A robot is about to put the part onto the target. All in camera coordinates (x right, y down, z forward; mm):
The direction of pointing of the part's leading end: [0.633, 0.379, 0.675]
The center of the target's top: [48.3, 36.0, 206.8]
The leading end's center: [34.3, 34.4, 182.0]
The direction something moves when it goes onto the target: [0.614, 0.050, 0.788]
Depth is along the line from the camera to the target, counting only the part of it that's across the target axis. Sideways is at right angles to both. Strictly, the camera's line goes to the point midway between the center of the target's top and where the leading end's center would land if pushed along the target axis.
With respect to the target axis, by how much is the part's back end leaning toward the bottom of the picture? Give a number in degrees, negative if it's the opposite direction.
-20
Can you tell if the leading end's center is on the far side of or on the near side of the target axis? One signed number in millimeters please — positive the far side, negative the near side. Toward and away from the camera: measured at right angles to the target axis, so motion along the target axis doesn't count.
-4.0
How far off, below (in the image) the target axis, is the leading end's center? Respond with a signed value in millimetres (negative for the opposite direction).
1.0
